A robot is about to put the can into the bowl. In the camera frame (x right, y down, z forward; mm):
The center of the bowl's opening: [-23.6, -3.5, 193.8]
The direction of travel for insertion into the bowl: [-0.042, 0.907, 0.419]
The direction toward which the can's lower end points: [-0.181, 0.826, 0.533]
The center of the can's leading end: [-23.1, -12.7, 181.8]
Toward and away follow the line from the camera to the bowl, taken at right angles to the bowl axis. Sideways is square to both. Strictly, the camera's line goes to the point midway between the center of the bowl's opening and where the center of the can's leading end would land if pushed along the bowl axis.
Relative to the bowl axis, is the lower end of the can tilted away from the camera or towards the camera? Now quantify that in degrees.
Away, 9°
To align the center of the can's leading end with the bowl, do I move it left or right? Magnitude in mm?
Right, 1 mm
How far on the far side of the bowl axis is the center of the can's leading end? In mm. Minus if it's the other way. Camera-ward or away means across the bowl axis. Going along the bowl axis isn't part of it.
-7
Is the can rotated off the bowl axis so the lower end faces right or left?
Left
